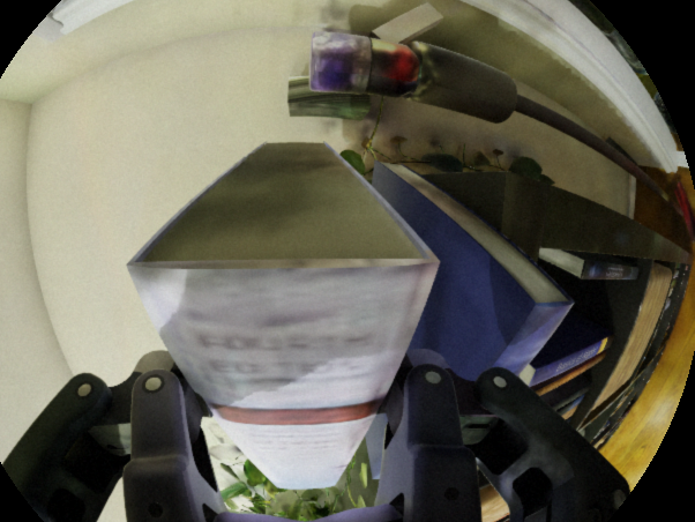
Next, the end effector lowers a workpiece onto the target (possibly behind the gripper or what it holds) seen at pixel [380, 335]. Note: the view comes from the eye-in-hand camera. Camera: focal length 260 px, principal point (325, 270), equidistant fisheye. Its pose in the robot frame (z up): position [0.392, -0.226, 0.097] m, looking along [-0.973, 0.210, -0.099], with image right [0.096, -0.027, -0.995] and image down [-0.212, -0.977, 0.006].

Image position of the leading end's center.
(330, 321)
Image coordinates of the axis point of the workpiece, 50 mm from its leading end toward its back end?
(262, 322)
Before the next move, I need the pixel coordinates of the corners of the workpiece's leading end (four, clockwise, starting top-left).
(325, 133), (439, 268), (334, 486), (317, 327)
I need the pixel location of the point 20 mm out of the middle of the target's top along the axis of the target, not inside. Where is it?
(358, 336)
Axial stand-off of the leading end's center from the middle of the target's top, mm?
46.6 mm
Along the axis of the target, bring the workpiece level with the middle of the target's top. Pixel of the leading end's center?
(391, 318)
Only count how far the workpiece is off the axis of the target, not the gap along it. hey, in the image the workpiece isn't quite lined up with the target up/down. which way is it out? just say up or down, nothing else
up
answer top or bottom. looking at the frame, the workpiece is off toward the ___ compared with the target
top
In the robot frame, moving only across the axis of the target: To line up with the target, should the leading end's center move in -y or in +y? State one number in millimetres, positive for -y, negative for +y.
13.7
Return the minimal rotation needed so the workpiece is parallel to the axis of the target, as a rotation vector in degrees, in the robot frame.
[-1, 0, 0]
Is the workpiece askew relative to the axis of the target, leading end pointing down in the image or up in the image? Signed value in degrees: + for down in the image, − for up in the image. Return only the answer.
-0.7
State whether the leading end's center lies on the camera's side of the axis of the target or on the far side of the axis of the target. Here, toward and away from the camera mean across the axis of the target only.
Camera's side
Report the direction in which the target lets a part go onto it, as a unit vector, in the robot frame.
[0.00, 0.00, -1.00]
